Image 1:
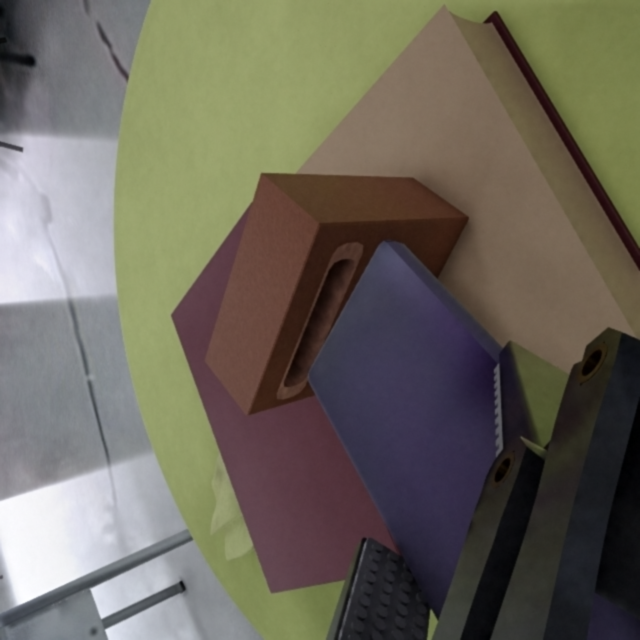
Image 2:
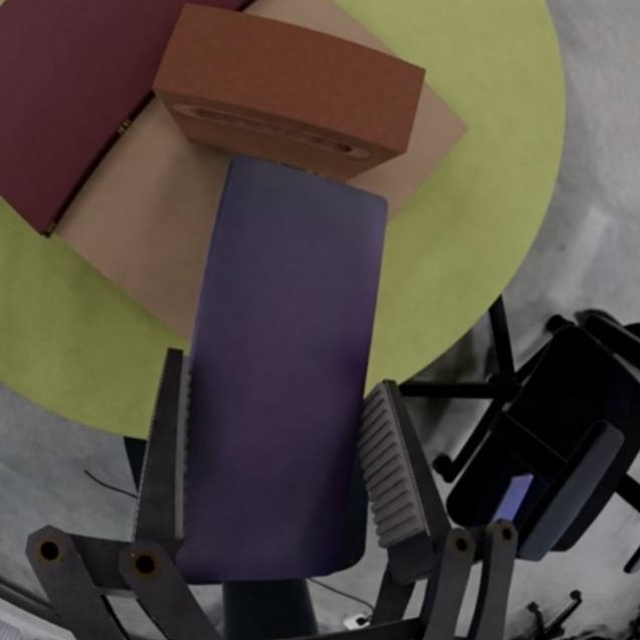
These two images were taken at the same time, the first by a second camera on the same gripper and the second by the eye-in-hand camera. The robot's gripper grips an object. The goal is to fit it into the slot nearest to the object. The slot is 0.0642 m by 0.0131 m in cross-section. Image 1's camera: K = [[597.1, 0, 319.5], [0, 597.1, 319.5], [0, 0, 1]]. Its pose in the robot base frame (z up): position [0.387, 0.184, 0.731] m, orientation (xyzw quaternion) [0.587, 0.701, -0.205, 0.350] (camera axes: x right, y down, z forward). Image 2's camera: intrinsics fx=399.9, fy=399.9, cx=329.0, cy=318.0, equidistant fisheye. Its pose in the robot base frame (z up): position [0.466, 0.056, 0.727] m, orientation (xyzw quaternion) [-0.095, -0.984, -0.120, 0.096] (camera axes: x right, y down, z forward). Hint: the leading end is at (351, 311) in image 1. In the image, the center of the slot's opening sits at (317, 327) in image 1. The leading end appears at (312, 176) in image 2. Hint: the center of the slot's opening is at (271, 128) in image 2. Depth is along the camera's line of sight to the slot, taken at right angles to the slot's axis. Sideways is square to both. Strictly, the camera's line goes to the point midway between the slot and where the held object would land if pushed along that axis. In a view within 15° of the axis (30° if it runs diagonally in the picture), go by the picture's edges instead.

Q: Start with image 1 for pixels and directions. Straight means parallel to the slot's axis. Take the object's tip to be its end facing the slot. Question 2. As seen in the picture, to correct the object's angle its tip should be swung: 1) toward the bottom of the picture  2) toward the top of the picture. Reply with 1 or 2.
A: 1
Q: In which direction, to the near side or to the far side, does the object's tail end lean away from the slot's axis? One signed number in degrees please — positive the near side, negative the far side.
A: +15
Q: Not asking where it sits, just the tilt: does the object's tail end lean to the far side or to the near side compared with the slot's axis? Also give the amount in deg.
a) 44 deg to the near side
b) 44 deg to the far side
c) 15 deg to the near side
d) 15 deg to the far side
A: c
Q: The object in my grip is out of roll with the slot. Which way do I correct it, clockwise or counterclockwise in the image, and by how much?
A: Counterclockwise, by 9°.
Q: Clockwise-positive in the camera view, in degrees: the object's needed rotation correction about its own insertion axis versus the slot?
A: -9°
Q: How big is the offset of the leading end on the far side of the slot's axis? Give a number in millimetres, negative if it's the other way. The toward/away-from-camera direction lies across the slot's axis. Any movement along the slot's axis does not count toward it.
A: -15
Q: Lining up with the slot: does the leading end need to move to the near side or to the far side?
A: far side
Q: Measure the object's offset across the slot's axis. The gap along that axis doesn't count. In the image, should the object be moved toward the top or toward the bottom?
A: Bottom
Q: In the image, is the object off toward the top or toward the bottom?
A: Top
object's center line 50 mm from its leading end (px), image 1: (419, 407)
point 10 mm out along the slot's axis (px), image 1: (332, 342)
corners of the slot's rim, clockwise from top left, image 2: (188, 106), (355, 147), (347, 154), (193, 115)
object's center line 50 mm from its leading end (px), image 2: (290, 308)
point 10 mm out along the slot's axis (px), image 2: (264, 152)
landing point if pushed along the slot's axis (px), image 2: (323, 139)
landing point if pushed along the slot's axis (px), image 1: (326, 287)
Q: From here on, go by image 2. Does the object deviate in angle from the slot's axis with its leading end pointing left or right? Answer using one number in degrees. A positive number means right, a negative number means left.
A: -3
